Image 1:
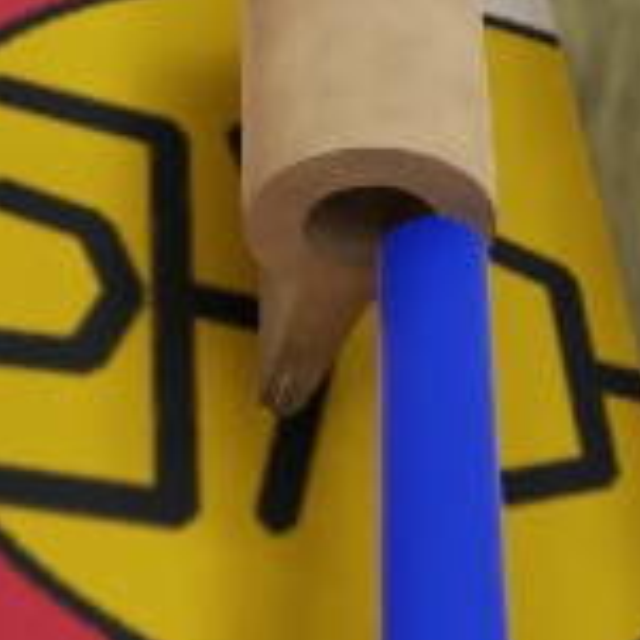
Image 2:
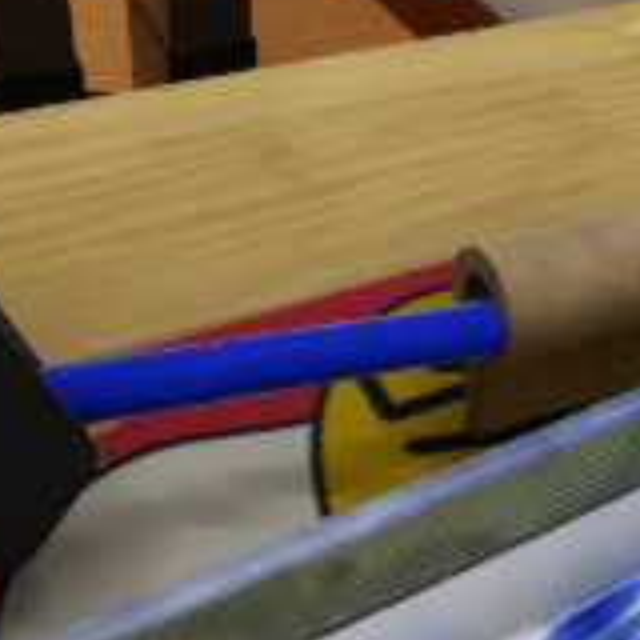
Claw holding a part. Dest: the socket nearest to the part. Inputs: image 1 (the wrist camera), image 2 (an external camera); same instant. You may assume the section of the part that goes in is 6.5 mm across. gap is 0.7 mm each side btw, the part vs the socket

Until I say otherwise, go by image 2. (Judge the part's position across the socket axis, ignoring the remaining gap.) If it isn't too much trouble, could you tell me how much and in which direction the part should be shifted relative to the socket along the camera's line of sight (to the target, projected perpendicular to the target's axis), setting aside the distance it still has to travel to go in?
3 mm away from the camera
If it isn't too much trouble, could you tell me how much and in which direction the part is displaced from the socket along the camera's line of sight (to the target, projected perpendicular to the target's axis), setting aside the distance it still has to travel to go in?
3 mm toward the camera
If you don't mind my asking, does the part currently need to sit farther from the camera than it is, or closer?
farther
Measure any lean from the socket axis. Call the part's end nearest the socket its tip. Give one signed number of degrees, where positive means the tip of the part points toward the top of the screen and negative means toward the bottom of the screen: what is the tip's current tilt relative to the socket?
-5.3
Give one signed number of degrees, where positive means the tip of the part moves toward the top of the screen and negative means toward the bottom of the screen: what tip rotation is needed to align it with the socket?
5.3
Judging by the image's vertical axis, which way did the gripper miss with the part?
Down
